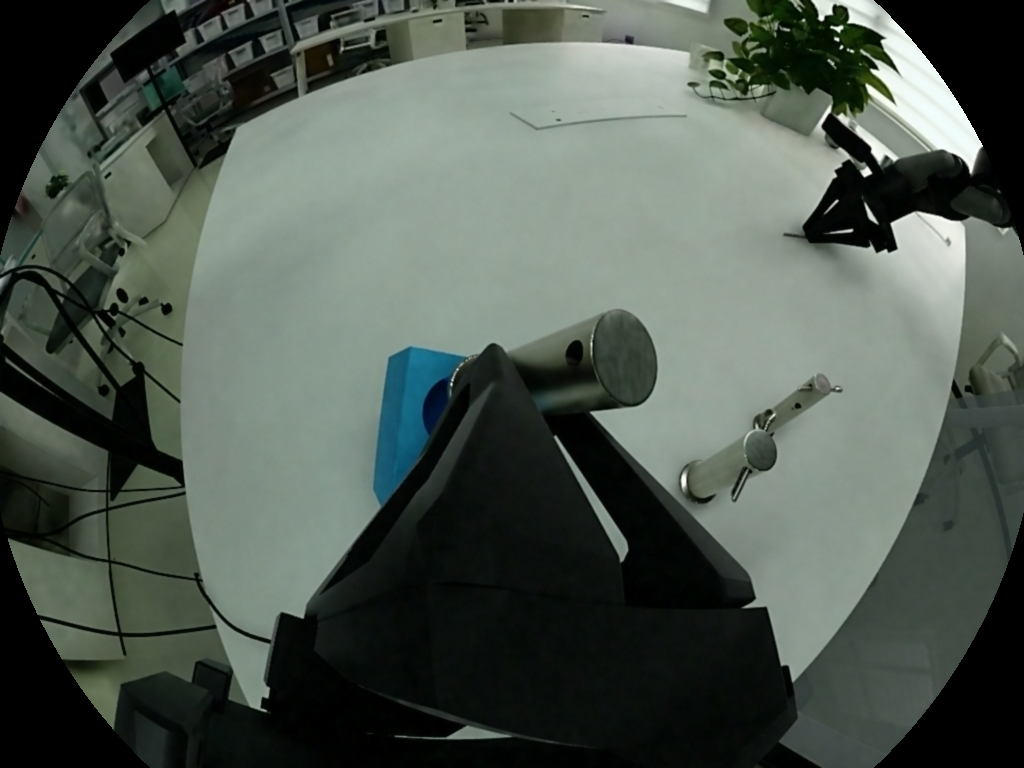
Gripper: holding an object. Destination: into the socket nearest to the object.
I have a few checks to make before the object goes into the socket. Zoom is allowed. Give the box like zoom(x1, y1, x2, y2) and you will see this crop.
zoom(330, 150, 690, 510)
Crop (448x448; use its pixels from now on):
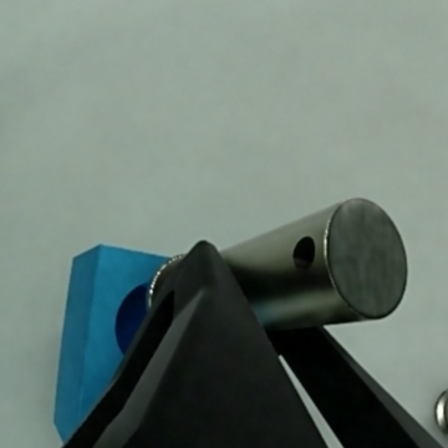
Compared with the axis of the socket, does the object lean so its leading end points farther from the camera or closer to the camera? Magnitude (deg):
closer, 1 deg
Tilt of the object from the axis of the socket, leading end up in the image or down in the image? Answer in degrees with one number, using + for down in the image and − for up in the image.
7
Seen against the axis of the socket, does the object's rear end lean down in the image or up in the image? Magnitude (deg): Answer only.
up, 7 deg
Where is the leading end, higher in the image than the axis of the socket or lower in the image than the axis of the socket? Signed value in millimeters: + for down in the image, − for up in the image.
-7.9
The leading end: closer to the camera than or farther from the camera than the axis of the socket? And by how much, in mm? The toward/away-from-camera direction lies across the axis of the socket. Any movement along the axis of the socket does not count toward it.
farther, 2.6 mm
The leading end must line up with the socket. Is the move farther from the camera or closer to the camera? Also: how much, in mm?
closer, 2.6 mm
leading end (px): (190, 302)
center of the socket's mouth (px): (160, 327)
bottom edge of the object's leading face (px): (187, 350)
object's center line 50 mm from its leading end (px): (311, 272)
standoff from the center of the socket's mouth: 13.7 mm
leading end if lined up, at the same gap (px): (178, 330)
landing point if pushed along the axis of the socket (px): (171, 301)
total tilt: 7 deg
